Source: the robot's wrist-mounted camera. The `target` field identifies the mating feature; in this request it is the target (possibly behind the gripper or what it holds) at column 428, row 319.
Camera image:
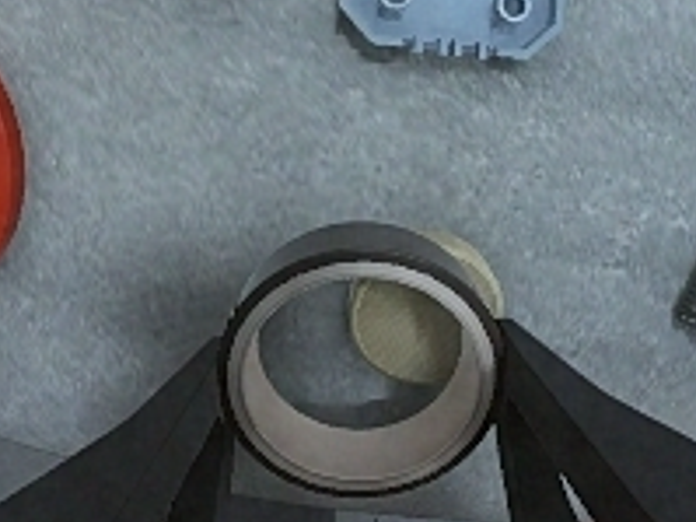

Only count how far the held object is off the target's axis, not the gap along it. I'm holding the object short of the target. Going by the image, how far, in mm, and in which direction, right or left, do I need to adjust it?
13.9 mm, right

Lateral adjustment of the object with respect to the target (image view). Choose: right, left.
Right

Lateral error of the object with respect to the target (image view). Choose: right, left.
Left
